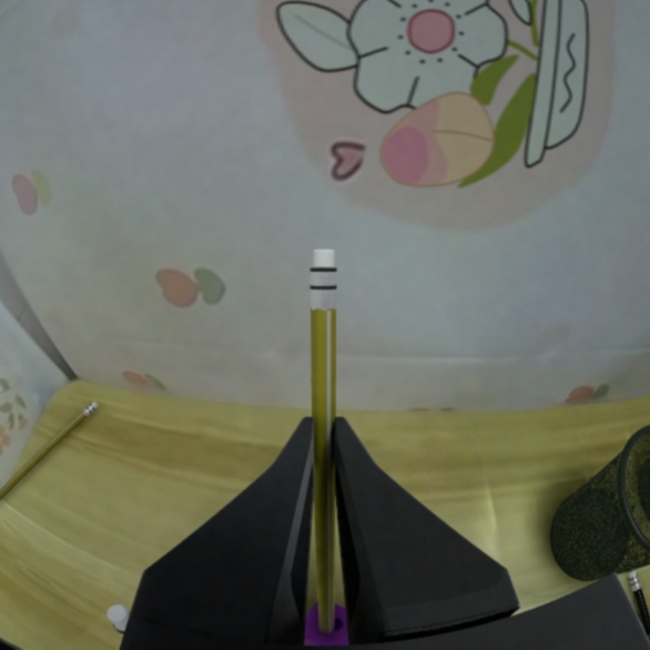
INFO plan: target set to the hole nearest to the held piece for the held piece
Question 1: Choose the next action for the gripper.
Tilt the held piece's tail end 4.9° closer to the camera, pivoting on its leading end. Shift the held piece 4 mm right and 3 mm farther from the camera. Then push it straight in.
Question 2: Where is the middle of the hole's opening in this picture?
(334,624)
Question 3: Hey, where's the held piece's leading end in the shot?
(326,628)
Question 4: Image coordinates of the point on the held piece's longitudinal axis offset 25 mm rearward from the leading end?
(326,605)
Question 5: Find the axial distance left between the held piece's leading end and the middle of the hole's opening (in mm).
0
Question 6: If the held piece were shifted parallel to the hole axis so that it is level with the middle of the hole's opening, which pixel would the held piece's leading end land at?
(326,628)
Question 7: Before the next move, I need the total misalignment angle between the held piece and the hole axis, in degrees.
4.9
